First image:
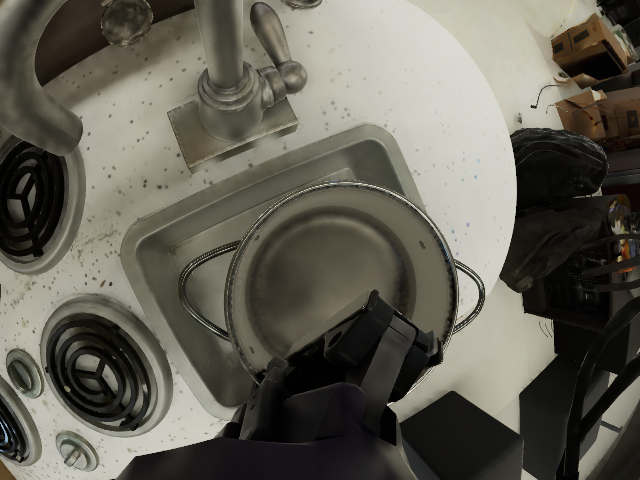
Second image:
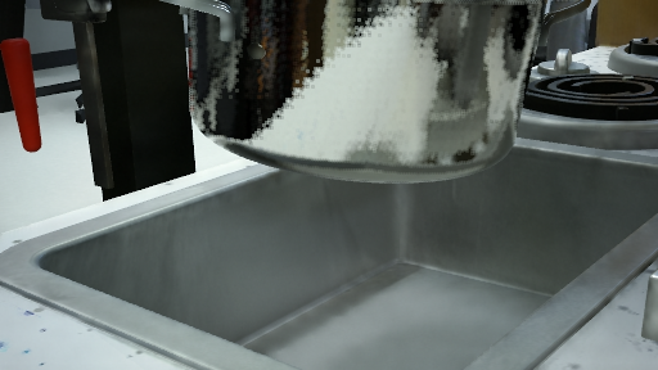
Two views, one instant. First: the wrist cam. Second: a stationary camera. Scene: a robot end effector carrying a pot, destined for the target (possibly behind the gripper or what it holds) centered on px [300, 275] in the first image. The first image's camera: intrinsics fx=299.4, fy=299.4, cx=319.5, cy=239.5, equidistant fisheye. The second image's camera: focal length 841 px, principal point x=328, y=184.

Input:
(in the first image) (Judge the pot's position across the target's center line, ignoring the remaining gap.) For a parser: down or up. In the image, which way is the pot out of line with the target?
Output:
down
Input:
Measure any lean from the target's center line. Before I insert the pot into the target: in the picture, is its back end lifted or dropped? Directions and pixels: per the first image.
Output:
Lifted
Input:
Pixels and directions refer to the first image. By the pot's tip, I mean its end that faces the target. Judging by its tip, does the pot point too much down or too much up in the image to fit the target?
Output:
down
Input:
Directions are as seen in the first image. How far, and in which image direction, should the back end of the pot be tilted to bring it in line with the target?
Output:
5° to the right
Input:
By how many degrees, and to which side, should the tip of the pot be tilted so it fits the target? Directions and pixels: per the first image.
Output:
5° to the left
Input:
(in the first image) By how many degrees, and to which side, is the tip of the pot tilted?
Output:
5° to the right
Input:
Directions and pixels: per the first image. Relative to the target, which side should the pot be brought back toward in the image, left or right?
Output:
Left
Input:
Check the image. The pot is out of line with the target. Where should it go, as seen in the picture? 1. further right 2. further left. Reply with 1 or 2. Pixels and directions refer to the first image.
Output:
2
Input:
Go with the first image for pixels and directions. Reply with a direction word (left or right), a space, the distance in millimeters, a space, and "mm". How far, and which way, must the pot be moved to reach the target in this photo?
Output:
left 16.3 mm
